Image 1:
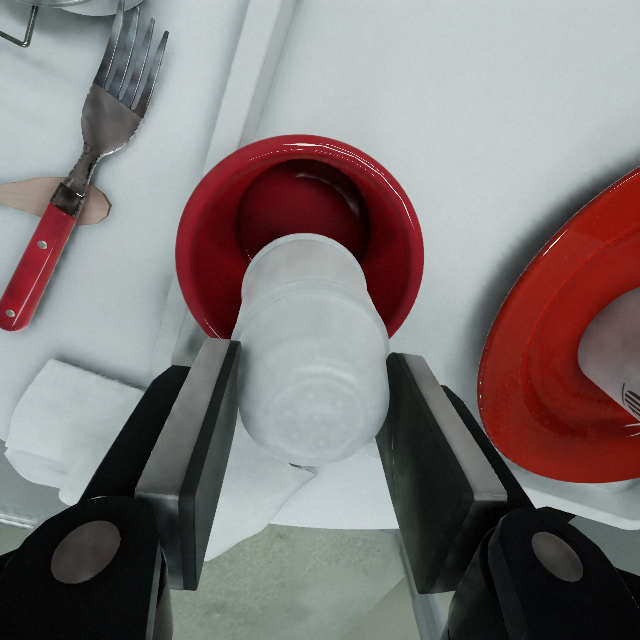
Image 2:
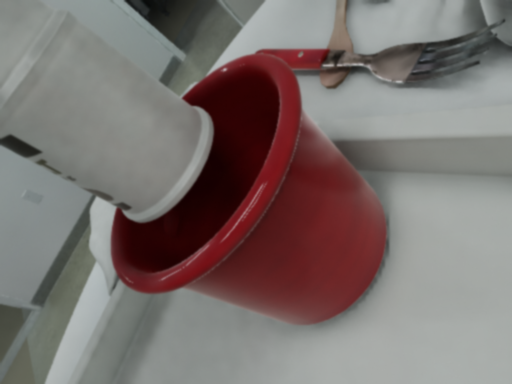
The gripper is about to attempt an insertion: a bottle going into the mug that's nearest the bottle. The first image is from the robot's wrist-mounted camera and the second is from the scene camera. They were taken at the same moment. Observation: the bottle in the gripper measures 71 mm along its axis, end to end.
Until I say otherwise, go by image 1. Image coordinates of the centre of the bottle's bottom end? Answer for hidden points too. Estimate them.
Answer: (304, 295)

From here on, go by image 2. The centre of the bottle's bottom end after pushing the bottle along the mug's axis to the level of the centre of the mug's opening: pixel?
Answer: (174, 167)

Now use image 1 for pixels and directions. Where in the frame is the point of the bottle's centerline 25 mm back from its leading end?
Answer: (307, 321)

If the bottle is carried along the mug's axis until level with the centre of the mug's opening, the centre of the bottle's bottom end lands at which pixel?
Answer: (304, 292)

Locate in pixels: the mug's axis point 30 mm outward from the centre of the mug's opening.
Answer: (301, 308)

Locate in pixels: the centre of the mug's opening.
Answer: (300, 274)

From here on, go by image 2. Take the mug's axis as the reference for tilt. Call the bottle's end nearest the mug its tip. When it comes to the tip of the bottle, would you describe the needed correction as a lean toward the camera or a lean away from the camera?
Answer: Toward

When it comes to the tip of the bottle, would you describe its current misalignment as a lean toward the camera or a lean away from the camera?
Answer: Away

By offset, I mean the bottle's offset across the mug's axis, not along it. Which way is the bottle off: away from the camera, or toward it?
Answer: away

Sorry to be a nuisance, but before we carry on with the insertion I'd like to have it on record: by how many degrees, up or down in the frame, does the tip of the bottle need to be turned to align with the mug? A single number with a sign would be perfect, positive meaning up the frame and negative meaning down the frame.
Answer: +2°

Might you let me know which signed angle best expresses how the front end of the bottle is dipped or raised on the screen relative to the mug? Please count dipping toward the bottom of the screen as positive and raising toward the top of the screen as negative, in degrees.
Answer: +2°

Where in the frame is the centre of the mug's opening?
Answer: (187, 157)

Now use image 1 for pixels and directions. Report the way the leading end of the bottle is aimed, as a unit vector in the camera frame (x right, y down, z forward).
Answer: [-0.07, -0.39, 0.92]

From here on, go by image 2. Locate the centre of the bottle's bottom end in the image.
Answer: (167, 163)

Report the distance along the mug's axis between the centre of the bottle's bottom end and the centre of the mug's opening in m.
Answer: 0.0030 m
